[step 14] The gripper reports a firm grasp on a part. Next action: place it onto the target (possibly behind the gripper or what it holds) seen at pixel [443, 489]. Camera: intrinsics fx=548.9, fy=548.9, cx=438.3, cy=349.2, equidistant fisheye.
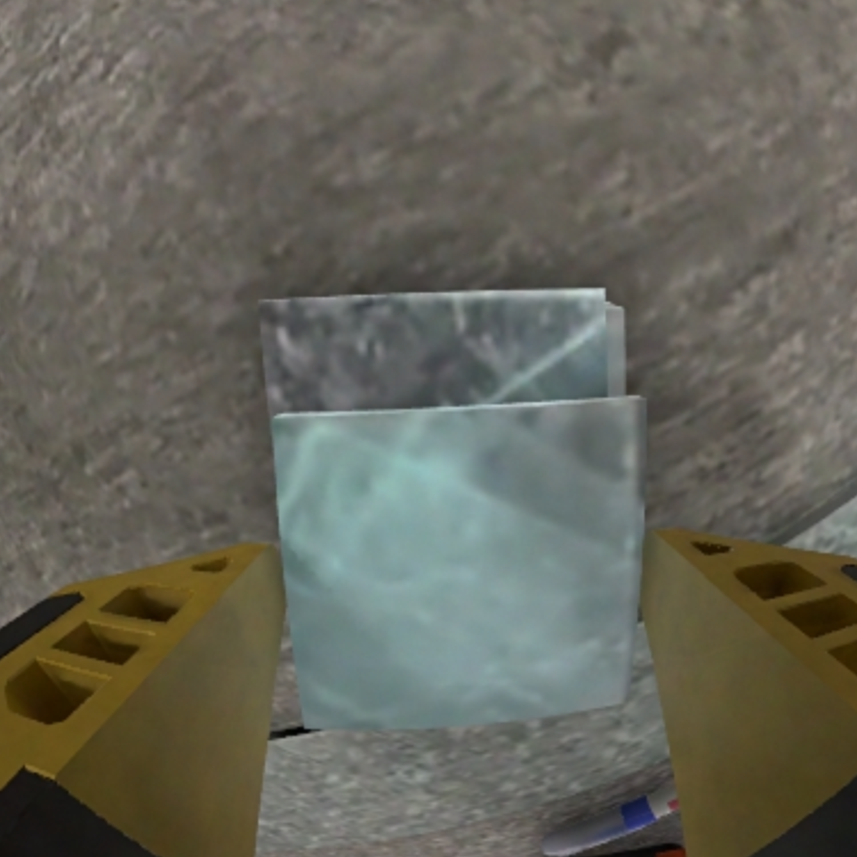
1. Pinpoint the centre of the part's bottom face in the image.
(462, 579)
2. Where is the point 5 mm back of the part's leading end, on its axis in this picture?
(462, 590)
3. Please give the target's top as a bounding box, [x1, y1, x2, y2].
[255, 285, 618, 636]
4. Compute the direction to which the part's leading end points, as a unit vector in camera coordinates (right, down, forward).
[0.02, 0.00, 1.00]
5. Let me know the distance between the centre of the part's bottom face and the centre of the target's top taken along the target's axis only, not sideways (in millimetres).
8.3
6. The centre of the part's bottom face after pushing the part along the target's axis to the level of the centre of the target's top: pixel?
(462, 556)
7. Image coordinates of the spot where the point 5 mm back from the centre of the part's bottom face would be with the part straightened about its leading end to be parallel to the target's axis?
(462, 594)
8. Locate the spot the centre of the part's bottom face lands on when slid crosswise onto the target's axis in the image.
(442, 509)
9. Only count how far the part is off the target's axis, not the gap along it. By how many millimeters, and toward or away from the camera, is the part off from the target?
15.0 mm away from the camera.
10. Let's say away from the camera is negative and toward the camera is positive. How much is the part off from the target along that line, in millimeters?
-15.0 mm
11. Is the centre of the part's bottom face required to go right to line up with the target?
No
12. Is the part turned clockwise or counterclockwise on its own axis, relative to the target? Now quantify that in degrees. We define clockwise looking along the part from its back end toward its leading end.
0°
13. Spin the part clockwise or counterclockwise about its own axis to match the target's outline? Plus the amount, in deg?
0°
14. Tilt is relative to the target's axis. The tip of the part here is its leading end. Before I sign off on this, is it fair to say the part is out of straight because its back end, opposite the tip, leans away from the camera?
No
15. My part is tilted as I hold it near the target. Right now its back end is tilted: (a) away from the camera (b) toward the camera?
b
